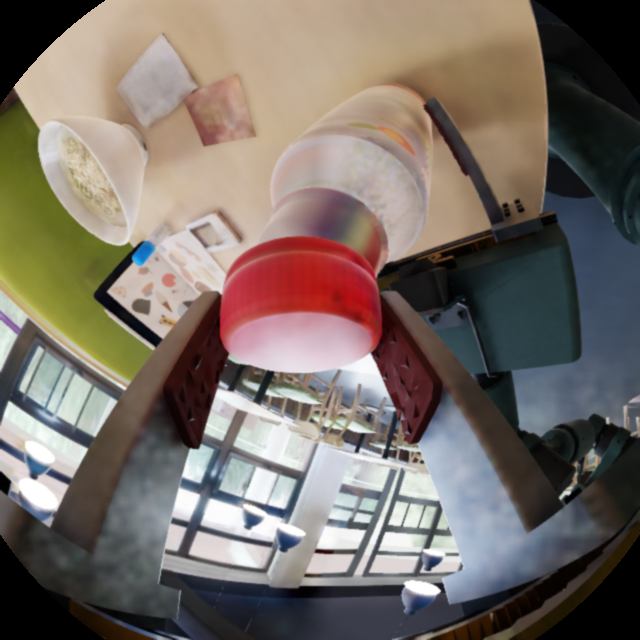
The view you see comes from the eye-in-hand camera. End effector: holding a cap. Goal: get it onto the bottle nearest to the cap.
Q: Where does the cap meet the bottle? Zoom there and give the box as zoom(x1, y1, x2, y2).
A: zoom(180, 150, 420, 390)
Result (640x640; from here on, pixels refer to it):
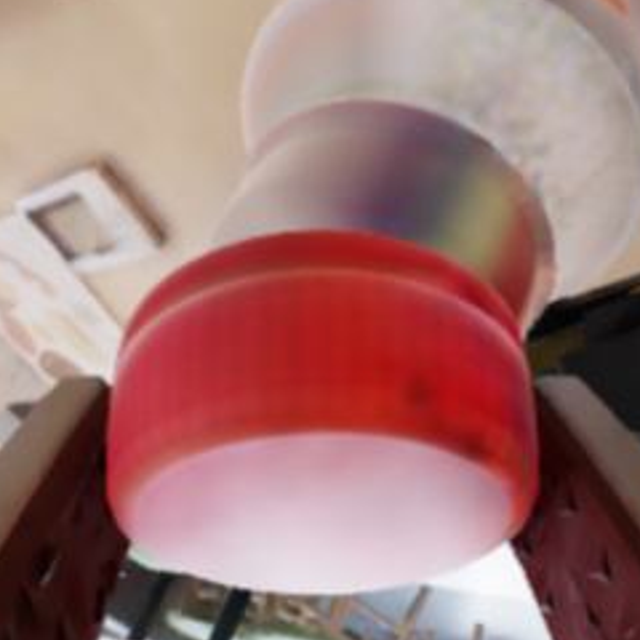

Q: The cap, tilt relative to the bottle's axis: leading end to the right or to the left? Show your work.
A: Leading end at [321, 376]
10 mm back along its center line: [322, 462]
If it were straight, that would be at [282, 456]
The difference has a component of 38.2 px to the right
At about 10.5 px/mm, that's 38.2 / 10.5 = 3.6 mm
Its tail end leans asin(3.6 / 10) = 21° that way, so its leading end points to the left
Answer: left

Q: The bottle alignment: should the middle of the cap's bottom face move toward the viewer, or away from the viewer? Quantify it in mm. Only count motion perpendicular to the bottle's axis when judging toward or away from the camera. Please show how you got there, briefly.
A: Leading end at [321, 376], bottle at [353, 320]
Gap along the axis ≈ 8.4 mm
Pushed straight on, it lands at [349, 318]
Its miss has a component of 0.1 px toward the viewer
Scale that way ≈ 5.6 px/mm
Offset = 0.1 / 5.6 = 0.0 mm
Answer: 0.0 mm

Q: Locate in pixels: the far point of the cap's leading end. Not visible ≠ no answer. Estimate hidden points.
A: [283, 471]

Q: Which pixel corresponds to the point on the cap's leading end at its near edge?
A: [381, 230]

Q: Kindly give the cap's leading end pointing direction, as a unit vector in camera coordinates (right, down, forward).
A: [-0.05, -0.87, 0.50]

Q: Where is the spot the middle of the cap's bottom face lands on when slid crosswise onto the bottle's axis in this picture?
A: [325, 378]

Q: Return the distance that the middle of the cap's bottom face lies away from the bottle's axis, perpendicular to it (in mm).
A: 0.5 mm
